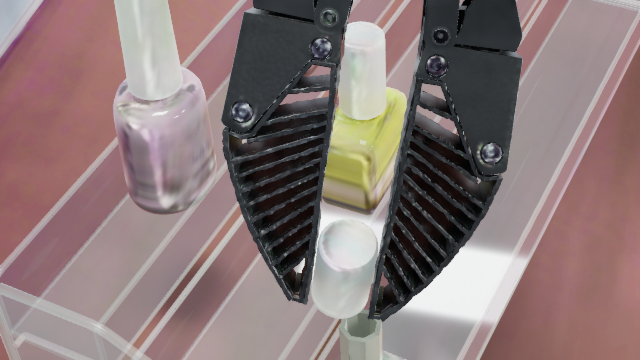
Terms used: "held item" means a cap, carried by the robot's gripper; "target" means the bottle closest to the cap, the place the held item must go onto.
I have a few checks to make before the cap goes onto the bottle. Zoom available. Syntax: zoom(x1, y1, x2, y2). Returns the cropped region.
zoom(250, 170, 440, 360)
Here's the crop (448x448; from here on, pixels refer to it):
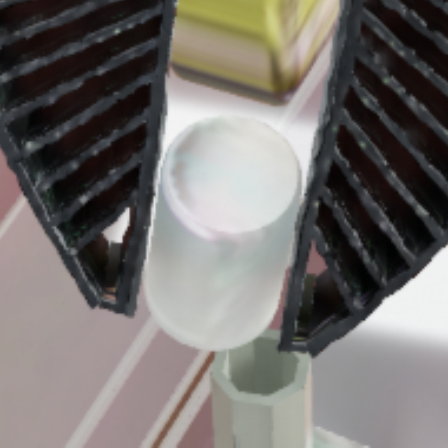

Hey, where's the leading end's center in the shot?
(212, 287)

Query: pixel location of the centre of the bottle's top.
(260, 365)

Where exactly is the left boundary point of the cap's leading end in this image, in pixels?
(144, 287)

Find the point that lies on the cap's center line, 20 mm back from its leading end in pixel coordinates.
(225, 213)

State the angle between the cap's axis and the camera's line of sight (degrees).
25.1

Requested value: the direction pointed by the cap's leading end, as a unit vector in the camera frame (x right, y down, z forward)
[-0.06, 0.50, 0.86]

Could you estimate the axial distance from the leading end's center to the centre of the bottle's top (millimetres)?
8.3

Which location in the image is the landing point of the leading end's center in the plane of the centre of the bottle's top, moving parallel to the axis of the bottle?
(214, 332)

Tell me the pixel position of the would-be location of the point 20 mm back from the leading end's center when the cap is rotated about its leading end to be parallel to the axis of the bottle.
(206, 174)

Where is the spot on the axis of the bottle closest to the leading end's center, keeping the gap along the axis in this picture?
(259, 321)

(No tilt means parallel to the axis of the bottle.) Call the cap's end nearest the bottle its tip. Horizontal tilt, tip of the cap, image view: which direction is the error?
Left

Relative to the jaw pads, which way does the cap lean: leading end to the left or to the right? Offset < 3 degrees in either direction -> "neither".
neither

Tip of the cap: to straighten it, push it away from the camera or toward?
Toward

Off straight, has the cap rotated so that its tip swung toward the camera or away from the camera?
Away from the camera

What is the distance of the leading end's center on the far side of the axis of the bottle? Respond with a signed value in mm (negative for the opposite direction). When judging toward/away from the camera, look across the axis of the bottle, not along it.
5.4

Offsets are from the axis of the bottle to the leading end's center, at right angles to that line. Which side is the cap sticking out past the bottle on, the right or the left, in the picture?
left

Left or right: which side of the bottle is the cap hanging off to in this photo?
left
